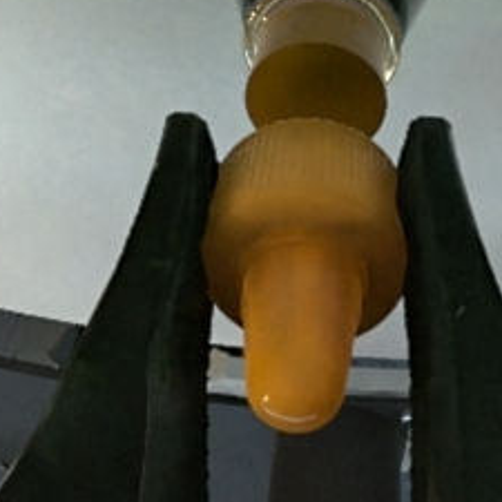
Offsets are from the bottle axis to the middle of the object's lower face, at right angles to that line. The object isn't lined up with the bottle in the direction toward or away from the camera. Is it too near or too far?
Too far

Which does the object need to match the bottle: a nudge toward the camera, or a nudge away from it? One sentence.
It needs a nudge toward the camera.

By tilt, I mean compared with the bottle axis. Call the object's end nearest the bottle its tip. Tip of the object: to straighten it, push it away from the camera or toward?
Toward
